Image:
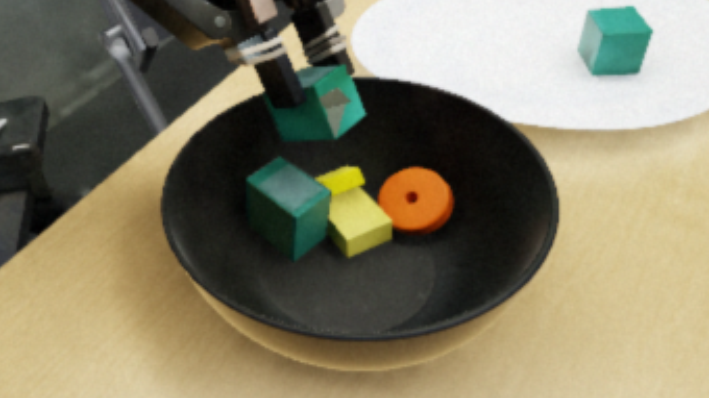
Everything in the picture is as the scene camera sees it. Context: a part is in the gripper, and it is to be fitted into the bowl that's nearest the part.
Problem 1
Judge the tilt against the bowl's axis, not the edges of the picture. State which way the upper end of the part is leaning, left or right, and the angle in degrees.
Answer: Left, 16 degrees
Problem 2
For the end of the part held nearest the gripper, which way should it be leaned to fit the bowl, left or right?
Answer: right
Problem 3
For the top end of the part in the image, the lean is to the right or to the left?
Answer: left
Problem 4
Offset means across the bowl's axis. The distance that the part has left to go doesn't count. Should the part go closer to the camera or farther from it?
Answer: Closer
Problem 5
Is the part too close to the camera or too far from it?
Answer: Too far
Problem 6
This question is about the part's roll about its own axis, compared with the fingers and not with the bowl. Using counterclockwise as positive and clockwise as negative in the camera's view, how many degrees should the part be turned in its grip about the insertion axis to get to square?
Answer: -14°
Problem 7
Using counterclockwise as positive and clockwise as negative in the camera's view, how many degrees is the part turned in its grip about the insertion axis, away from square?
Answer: +14°
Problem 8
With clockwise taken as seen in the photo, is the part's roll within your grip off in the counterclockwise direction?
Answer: Yes
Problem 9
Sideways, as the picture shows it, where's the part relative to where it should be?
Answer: Too far left
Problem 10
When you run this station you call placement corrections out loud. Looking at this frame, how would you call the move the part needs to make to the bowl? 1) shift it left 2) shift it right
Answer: 2
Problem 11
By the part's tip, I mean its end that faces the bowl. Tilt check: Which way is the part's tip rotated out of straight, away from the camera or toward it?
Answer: The tip is rotated 18° toward the camera.
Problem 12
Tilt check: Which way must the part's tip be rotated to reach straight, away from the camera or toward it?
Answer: The tip must be rotated 18° away from the camera.
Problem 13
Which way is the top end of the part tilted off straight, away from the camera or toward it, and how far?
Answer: Away from the camera, 18 degrees
